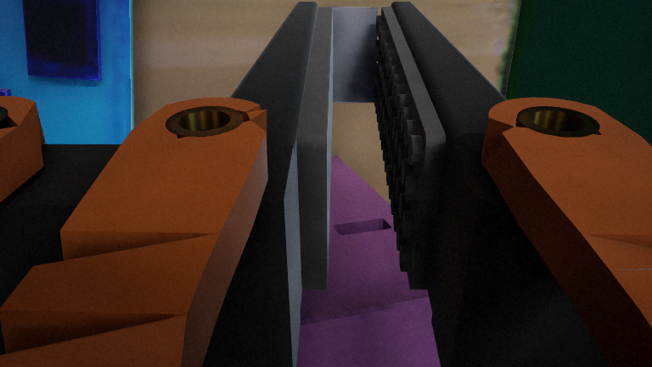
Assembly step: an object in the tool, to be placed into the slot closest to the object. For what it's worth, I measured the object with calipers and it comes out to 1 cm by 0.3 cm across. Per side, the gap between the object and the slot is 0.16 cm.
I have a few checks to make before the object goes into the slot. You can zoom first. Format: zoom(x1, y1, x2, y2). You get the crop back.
zoom(170, 0, 530, 360)
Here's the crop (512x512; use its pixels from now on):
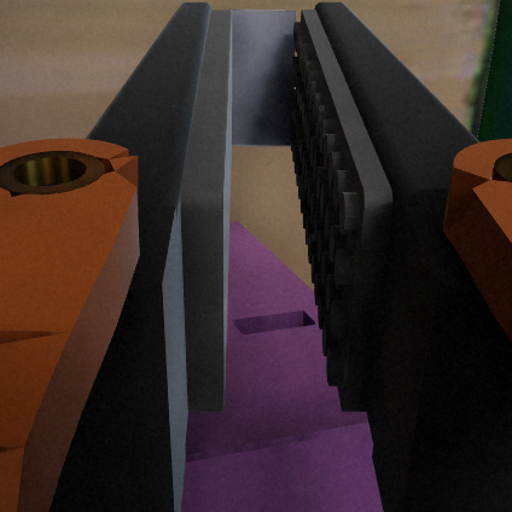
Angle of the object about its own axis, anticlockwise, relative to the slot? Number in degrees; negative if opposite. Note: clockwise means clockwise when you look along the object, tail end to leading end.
-10
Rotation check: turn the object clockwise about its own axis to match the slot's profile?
no
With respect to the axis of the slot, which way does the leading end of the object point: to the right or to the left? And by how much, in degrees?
1° left
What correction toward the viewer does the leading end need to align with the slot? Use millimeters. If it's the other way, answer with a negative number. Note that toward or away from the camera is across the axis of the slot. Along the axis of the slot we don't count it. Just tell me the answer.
-1.5
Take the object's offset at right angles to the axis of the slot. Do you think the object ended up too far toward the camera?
Yes
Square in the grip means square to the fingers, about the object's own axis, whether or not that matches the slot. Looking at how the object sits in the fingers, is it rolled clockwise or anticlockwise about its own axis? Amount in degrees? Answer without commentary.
7° anticlockwise
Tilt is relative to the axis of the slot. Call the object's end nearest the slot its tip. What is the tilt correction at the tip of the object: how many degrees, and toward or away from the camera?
10° away from the camera
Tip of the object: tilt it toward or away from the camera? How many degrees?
Away, 10°
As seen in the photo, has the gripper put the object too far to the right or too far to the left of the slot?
It has put it too far to the left.
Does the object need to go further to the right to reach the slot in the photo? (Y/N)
Y
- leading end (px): x=259, y=146
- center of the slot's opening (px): x=274, y=322
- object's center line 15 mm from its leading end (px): x=261, y=45
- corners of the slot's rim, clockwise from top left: x=231, y=320, x=303, y=310, x=317, y=324, x=242, y=334
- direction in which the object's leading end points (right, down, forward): [0.00, 0.99, 0.16]
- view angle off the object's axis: 90°
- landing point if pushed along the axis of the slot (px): x=260, y=325
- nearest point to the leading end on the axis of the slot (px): x=274, y=144
